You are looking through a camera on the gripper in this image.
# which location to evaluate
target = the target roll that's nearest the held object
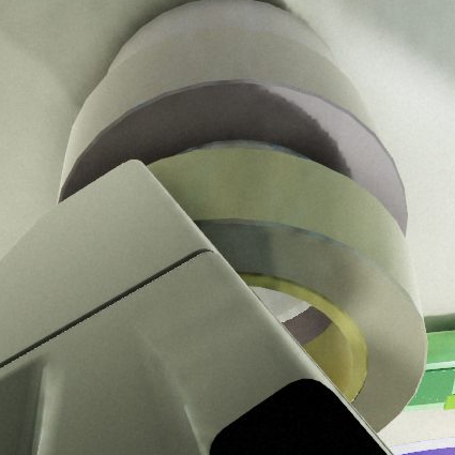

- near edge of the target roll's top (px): [210, 81]

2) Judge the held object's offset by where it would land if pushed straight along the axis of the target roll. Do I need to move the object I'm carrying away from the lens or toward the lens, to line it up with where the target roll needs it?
I need to move it toward the lens.

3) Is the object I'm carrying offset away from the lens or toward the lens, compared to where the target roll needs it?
It's offset away from the lens.

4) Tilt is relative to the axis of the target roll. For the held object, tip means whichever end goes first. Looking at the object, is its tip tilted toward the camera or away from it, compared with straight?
toward

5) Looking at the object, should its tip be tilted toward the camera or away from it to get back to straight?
away
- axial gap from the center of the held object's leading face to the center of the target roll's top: 0.69 cm
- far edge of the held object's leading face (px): [256, 396]
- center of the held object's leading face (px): [240, 290]
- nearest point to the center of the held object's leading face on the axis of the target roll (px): [239, 284]
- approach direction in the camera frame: [-0.11, -0.63, 0.77]
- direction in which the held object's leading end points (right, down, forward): [0.02, -0.70, 0.72]
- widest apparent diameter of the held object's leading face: 347 px
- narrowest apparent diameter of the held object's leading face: 248 px
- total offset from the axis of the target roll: 0.08 cm
